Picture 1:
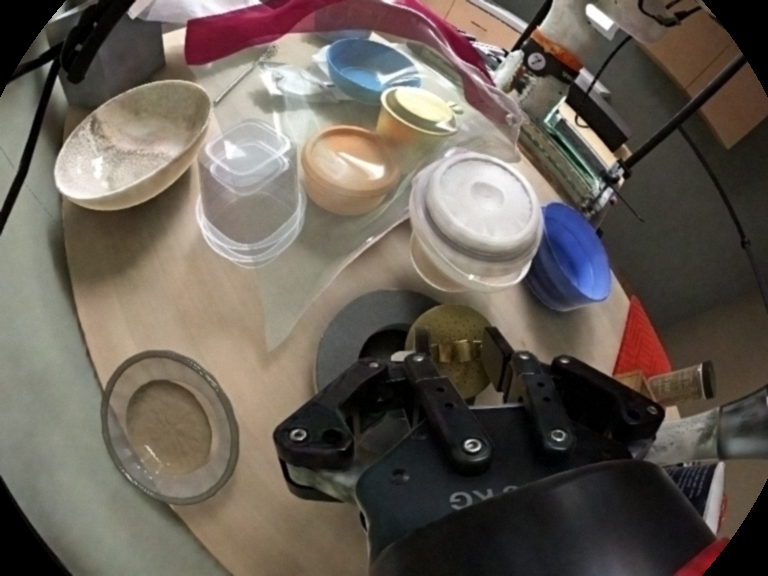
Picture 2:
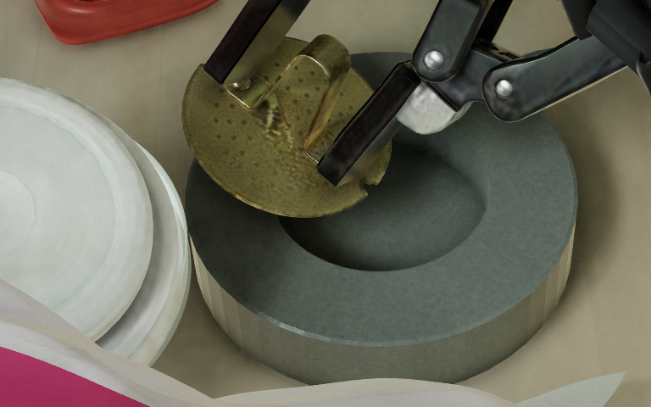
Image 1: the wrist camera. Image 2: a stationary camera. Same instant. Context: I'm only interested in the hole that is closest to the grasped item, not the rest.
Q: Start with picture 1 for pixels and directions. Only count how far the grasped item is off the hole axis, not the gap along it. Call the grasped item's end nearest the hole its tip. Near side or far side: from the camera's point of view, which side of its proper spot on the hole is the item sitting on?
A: Far side

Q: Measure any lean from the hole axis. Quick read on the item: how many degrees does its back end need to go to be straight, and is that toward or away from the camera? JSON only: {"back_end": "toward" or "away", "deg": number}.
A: {"back_end": "away", "deg": 21}

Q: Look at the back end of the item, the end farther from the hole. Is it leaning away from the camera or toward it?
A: Toward it

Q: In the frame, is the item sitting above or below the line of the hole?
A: Above

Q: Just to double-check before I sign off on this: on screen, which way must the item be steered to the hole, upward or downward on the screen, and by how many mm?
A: Downward, 1.1 mm
